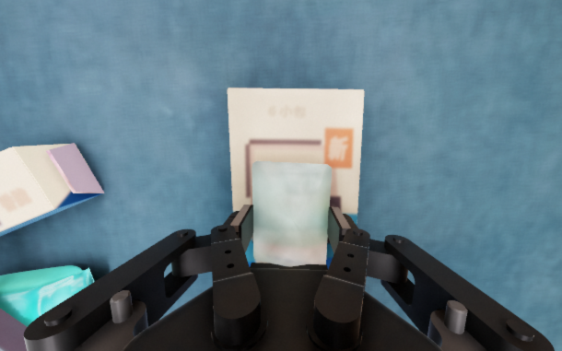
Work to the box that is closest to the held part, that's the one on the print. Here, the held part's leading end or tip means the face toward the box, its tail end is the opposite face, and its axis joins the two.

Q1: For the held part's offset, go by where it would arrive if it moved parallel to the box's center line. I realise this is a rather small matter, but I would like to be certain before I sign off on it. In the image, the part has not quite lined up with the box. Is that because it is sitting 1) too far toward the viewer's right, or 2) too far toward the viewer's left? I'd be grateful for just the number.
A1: 2
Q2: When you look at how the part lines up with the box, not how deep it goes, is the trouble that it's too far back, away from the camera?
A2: No
